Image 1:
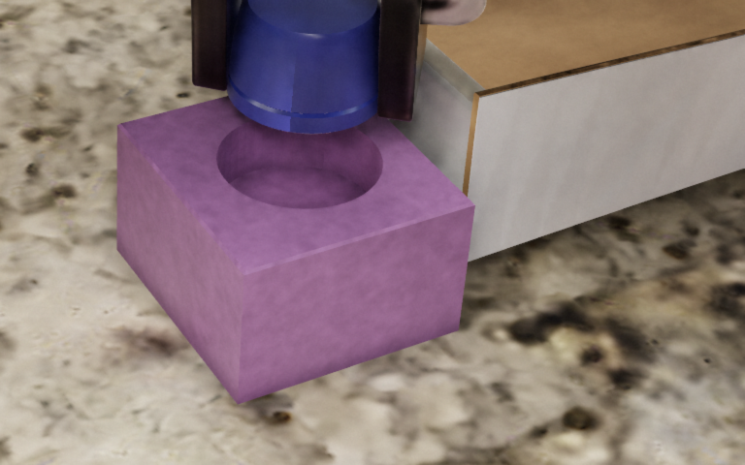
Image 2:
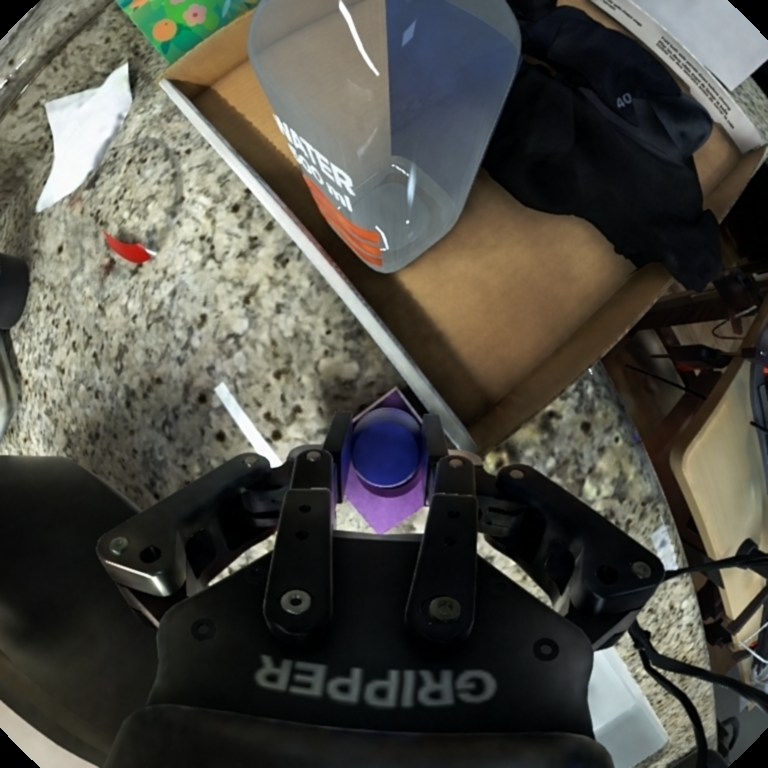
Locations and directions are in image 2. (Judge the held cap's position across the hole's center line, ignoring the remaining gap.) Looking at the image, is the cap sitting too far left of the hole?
Yes
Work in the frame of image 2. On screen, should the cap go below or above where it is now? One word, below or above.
below
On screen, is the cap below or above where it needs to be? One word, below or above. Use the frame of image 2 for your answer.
above
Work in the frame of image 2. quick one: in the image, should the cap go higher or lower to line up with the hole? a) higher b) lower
b
